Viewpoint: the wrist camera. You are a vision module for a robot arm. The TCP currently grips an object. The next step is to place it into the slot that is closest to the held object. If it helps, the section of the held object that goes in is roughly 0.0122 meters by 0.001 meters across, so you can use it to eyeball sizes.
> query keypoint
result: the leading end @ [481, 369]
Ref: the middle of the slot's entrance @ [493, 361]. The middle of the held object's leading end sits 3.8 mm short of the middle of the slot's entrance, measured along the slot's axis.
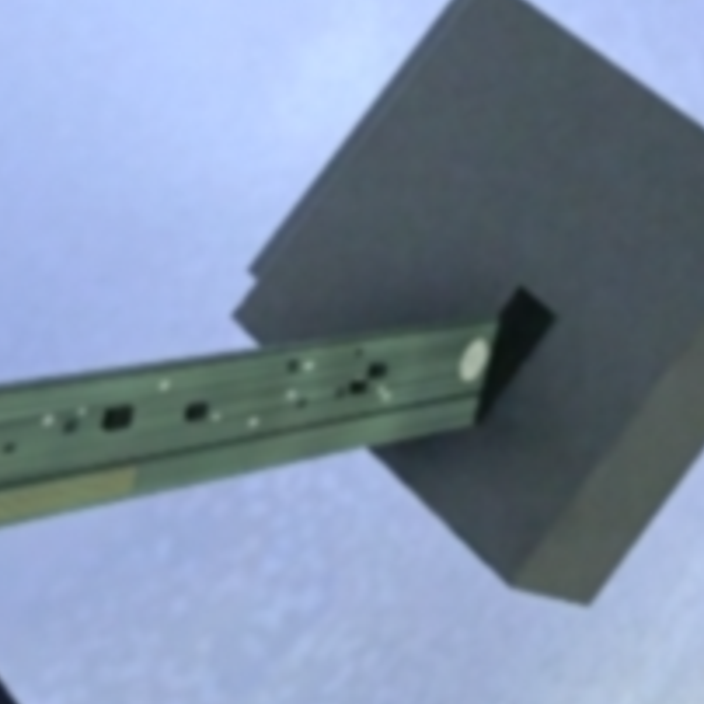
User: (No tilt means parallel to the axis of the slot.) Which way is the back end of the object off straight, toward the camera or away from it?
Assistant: Away from the camera, by 2°.

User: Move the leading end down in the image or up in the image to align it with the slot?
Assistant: Up

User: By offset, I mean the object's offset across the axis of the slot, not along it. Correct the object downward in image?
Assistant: No

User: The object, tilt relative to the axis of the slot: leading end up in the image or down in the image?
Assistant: Up

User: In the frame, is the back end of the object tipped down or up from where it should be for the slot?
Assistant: down

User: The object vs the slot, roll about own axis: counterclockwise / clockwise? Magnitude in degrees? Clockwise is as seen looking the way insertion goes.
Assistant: 16° counterclockwise

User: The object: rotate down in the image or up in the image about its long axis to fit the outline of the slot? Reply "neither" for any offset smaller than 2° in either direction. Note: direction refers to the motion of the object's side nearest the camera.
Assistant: Down

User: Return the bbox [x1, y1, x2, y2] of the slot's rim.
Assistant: [430, 284, 558, 439]

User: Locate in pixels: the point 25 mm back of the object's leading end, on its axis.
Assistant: [354, 392]

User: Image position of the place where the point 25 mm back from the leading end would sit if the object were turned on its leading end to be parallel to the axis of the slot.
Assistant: [387, 326]

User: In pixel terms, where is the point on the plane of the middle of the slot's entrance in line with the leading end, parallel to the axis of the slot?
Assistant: [494, 375]
